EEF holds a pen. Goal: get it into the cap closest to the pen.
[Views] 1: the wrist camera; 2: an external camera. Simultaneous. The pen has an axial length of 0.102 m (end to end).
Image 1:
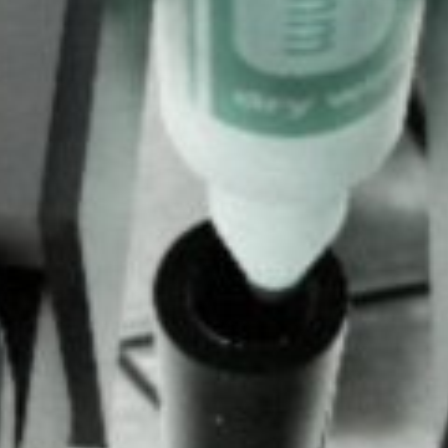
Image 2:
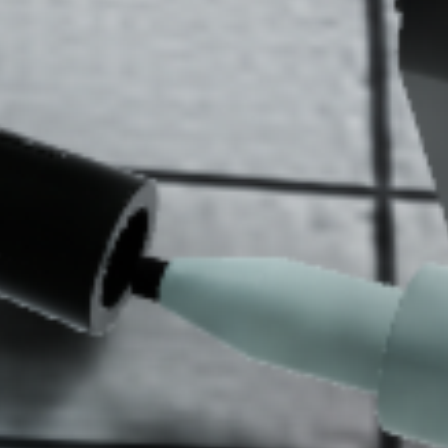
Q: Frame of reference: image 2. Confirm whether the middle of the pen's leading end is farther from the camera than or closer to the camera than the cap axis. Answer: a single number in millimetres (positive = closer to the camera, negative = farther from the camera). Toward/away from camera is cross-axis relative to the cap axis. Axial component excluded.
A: 1.4
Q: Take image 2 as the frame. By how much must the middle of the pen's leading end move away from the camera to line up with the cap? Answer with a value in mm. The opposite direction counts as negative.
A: 1.4
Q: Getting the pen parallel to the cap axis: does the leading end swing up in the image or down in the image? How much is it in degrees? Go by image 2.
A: up, 6 degrees
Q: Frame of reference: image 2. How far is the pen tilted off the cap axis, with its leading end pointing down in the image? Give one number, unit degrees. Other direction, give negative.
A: 6
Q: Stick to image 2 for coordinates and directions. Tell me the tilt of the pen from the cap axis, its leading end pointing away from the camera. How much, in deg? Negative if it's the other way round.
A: 5
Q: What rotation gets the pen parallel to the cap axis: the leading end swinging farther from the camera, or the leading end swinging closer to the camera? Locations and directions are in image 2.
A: closer
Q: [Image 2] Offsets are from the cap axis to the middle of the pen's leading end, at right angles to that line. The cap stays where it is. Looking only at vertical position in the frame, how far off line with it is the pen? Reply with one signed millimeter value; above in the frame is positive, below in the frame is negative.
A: -1.0 mm
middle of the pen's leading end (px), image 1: (273, 279)
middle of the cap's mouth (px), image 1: (251, 290)
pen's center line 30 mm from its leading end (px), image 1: (284, 77)
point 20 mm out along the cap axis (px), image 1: (260, 137)
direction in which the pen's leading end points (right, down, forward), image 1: [0.02, 0.44, 0.90]
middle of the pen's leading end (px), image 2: (138, 274)
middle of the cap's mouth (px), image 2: (125, 258)
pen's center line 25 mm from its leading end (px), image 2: (384, 341)
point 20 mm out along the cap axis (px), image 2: (316, 332)
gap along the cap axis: 2.2 mm
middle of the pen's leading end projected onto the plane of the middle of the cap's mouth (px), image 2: (117, 266)
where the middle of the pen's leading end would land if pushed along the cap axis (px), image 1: (272, 294)
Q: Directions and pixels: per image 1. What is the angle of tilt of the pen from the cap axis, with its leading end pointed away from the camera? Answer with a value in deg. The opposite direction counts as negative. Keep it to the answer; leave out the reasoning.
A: 7
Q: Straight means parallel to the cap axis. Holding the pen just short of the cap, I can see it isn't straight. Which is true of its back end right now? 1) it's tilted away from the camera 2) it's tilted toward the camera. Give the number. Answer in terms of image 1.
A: 2
